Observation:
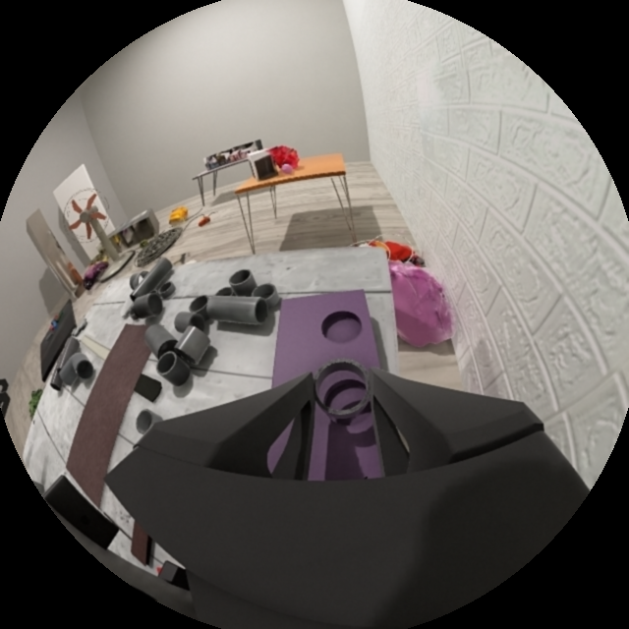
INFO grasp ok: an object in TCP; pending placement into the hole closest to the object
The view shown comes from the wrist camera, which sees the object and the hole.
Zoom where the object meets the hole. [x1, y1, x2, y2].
[300, 330, 400, 430]
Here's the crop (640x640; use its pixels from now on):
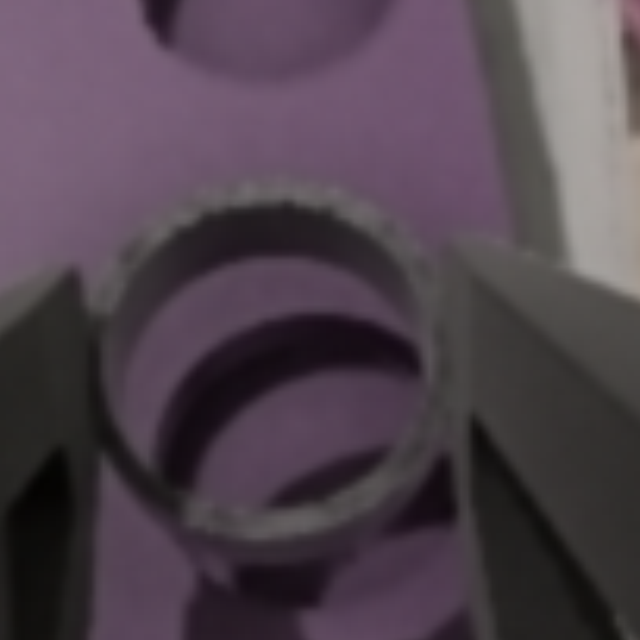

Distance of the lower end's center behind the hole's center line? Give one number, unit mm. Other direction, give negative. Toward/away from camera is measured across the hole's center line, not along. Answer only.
0.3

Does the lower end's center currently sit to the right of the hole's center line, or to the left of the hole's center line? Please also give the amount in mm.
2.4 mm left

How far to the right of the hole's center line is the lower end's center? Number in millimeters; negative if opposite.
-2.4
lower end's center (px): x=273, y=394
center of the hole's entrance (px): x=311, y=455
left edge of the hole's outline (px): x=152, y=478
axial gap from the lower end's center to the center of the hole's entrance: 14.7 mm
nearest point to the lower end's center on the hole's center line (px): x=304, y=394
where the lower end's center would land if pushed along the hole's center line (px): x=284, y=456
